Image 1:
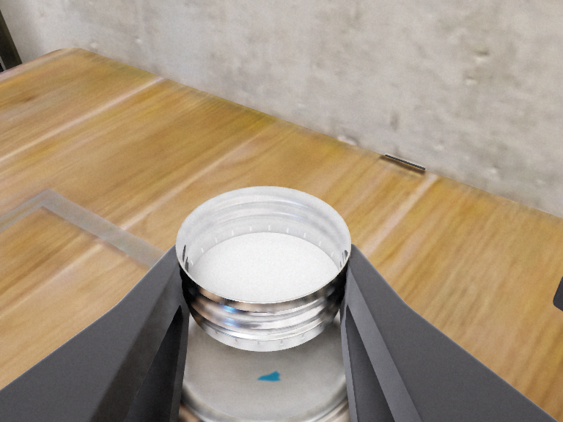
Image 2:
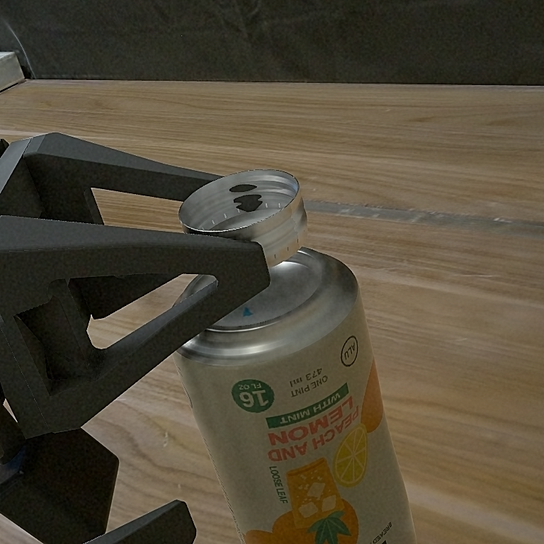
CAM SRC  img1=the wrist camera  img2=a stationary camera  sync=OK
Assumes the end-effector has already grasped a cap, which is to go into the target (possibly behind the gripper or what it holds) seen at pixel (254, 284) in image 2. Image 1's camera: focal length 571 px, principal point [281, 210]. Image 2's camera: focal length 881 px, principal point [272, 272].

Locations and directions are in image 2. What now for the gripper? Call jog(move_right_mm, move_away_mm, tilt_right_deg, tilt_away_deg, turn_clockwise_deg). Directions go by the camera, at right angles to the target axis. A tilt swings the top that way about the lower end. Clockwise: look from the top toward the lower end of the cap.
jog(-2.6, 0.9, 0, 1, 0)
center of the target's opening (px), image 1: [264, 339]
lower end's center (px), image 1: [264, 290]
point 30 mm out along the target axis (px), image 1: [259, 252]
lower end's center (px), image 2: [251, 245]
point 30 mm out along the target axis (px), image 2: [231, 204]
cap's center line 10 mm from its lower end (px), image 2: [243, 218]
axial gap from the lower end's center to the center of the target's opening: 14.9 mm
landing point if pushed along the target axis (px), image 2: [262, 283]
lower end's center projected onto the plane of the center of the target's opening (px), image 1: [266, 330]
